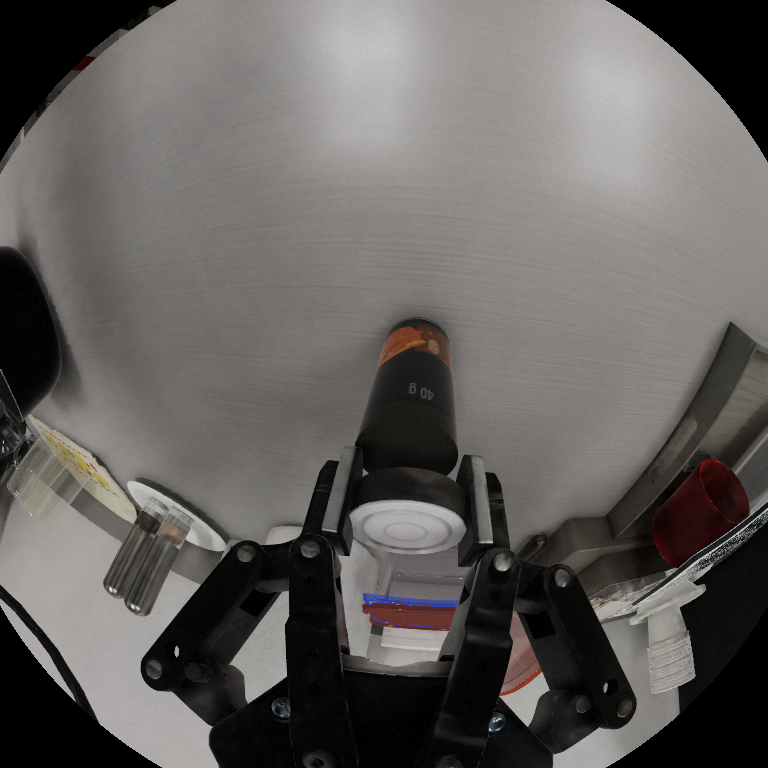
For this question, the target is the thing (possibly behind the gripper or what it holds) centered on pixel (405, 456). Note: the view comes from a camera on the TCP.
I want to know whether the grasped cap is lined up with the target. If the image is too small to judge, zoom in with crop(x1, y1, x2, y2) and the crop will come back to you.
crop(300, 380, 500, 580)
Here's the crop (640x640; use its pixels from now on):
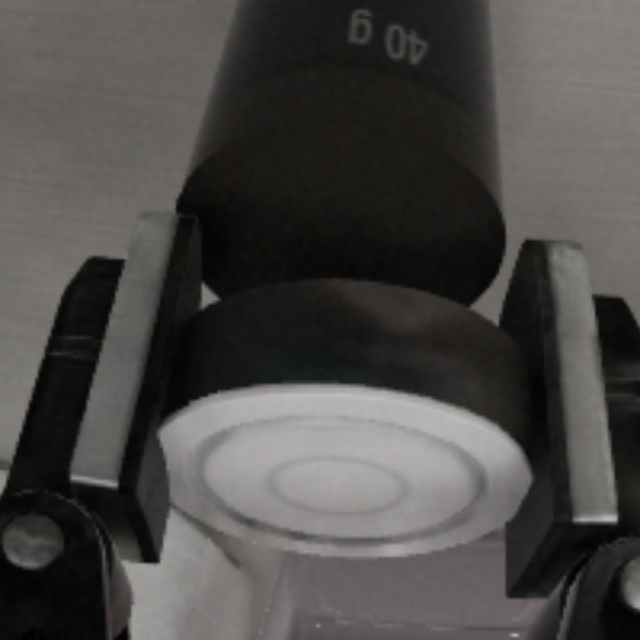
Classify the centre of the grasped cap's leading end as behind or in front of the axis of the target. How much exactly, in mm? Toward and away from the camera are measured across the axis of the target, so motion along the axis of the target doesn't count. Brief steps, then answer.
Leading end at (347,387), target at (338,245)
Gap along the axis ≈ 17.7 mm
Pushed straight on, it lands at (359,267)
Its miss has a component of 19.1 px away from the viewer
Scale that way ≈ 5.18 px/mm
Offset = 19.1 / 5.18 = 3.7 mm
So: 3.7 mm behind
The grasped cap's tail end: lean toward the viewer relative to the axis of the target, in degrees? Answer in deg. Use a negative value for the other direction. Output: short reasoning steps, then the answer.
If it were straight, the grasped cap would be seen about 58° from end-on
It's seen about 59° from end-on
Its tail end leans 59 - 58 = 1° away from the viewer, so its leading end points toward the viewer
So: -1
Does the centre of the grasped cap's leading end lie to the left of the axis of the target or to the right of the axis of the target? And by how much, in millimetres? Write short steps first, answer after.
Leading end at (347,387), target at (338,245)
Gap along the axis ≈ 17.7 mm
Pushed straight on, it lands at (359,267)
Its miss has a component of 22.9 px to the right
Scale that way ≈ 8.19 px/mm
Offset = 22.9 / 8.19 = 2.8 mm
So: 2.8 mm right
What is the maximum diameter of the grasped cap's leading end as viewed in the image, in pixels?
363
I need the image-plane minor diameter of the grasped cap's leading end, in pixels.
185
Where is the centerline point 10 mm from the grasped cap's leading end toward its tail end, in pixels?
(339,465)
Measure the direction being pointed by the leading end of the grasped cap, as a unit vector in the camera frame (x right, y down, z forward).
[0.12, -0.60, 0.79]
